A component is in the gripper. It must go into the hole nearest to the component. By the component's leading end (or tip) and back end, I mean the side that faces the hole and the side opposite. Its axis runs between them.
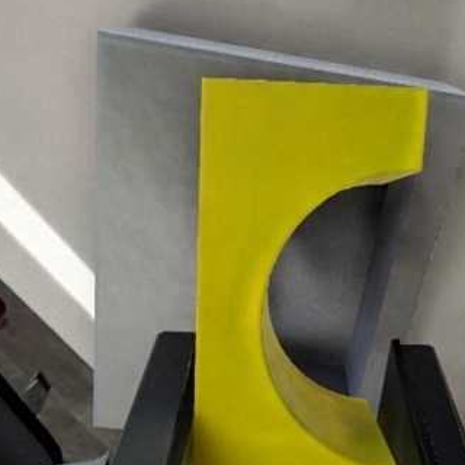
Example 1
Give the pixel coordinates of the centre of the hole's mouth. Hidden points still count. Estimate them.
(317, 289)
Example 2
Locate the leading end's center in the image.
(298, 291)
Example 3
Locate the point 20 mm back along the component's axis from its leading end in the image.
(300, 307)
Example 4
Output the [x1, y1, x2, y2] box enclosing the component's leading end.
[217, 119, 385, 447]
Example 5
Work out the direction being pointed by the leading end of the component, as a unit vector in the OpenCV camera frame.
[-0.01, -0.16, 0.99]
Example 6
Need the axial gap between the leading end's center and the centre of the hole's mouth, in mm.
13
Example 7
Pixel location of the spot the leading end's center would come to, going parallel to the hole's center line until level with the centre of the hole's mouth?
(295, 263)
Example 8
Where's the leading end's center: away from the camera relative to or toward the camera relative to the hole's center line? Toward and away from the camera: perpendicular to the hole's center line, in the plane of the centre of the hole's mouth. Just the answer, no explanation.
toward
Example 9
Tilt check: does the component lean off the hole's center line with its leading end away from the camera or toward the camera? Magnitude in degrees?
19° away
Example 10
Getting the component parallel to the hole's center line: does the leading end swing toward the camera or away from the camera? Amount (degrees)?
19° toward
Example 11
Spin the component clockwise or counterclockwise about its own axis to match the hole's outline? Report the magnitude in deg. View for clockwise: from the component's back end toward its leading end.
6° clockwise
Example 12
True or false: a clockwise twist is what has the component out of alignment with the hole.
False
